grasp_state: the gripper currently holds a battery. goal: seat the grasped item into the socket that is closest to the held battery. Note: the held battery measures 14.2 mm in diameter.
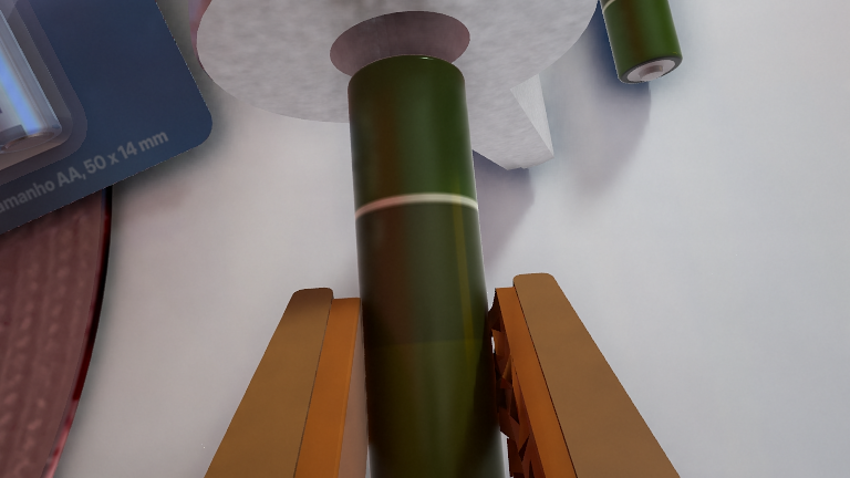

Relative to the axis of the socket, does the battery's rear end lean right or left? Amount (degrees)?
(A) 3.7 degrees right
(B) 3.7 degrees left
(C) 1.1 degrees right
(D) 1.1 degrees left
B

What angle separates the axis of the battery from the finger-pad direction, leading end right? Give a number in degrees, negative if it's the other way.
-0.6

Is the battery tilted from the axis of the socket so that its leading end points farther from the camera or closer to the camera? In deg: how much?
Farther, 3.3 degrees

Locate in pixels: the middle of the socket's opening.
(400, 49)

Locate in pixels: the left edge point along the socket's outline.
(330, 60)

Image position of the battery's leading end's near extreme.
(401, 42)

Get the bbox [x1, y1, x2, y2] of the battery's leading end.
[351, 42, 458, 96]

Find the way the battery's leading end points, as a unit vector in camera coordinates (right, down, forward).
[-0.08, -0.97, 0.22]

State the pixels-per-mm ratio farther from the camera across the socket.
3.8

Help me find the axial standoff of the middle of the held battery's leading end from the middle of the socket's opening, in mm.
3.2 mm

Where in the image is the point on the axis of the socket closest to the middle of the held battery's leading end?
(404, 73)

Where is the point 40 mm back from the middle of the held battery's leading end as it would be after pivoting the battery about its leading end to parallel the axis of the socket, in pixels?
(456, 406)

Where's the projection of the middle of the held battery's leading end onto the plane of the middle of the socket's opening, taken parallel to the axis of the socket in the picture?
(401, 47)
